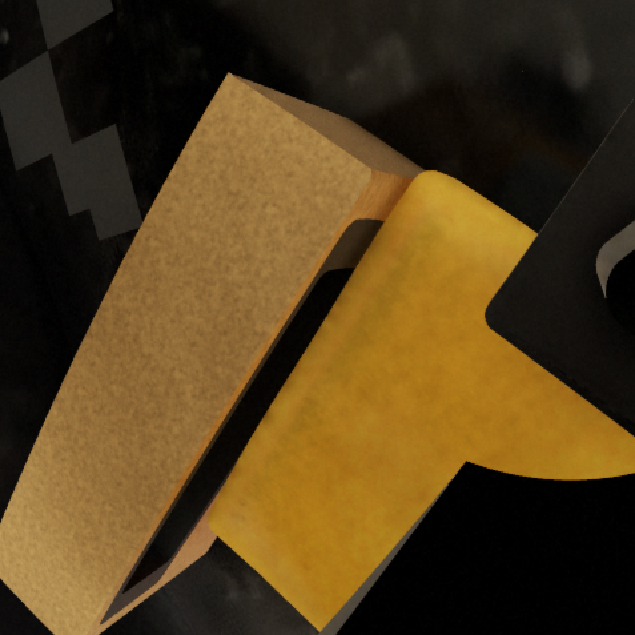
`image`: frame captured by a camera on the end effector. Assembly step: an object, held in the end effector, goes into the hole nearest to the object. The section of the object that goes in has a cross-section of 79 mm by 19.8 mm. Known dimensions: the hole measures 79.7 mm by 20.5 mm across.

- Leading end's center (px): [322, 355]
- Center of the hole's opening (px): [231, 443]
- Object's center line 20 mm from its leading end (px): [405, 424]
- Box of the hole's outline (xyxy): [117, 264, 366, 597]
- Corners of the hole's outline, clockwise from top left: [323, 271], [366, 264], [171, 559], [117, 597]
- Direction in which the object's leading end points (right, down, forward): [-0.73, -0.58, 0.35]
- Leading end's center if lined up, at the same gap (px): [244, 454]
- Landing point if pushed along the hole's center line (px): [309, 345]
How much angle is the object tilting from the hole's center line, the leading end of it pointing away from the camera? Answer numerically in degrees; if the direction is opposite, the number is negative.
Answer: 9.6
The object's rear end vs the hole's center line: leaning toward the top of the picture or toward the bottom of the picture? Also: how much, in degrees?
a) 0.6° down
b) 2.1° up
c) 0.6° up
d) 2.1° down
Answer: d
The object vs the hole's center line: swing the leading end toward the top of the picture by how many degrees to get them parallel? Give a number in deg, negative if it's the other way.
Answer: -2.1
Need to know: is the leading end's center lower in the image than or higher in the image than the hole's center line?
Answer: Higher
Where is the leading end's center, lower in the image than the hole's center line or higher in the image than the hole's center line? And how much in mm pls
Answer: 23.2 mm higher
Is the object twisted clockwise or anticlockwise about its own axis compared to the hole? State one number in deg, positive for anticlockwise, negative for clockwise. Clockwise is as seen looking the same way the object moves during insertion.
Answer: -1.1
